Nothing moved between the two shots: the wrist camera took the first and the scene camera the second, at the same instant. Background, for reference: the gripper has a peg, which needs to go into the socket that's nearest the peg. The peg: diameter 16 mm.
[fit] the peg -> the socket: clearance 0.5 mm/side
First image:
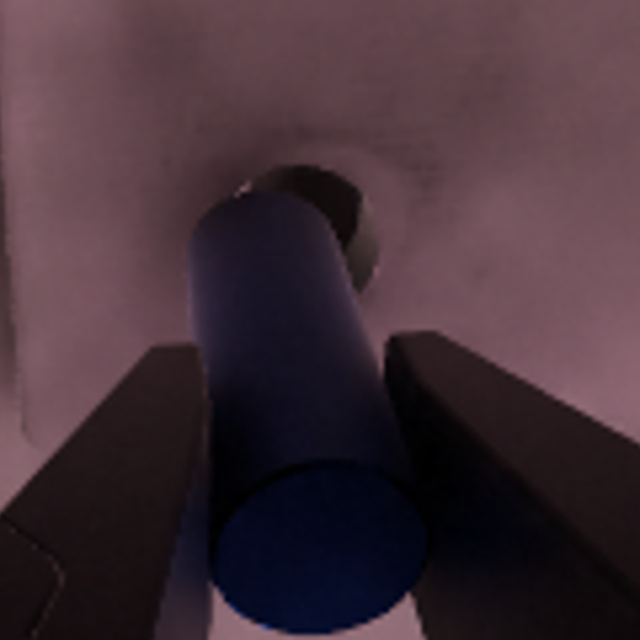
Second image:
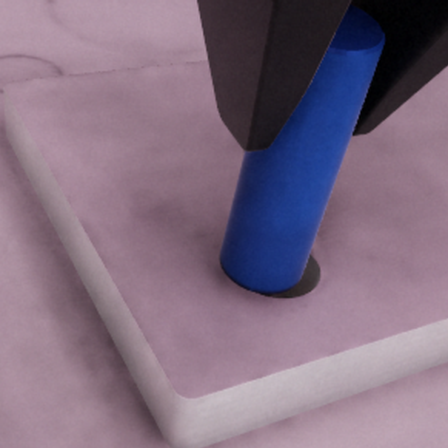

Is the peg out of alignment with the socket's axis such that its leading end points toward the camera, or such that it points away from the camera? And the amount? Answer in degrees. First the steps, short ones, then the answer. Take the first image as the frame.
If it were straight, the peg would be seen about 20° from end-on
It's seen about 25° from end-on
Its tail end leans 25 - 20 = 5° away from the camera, so its leading end points toward the camera
=> 5° toward
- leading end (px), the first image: (261, 258)
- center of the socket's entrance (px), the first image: (298, 245)
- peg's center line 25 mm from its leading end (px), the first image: (286, 379)
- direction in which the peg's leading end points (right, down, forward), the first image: [-0.02, -0.32, 0.95]
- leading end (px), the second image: (260, 264)
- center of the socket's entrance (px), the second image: (276, 266)
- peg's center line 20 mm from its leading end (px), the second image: (285, 182)
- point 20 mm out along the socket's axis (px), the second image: (294, 180)
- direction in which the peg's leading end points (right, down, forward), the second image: [-0.20, 0.71, 0.68]
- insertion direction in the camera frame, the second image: [-0.14, 0.77, 0.62]
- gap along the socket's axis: 2.2 mm
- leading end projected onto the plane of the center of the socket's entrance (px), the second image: (259, 273)
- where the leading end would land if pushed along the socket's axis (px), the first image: (260, 252)
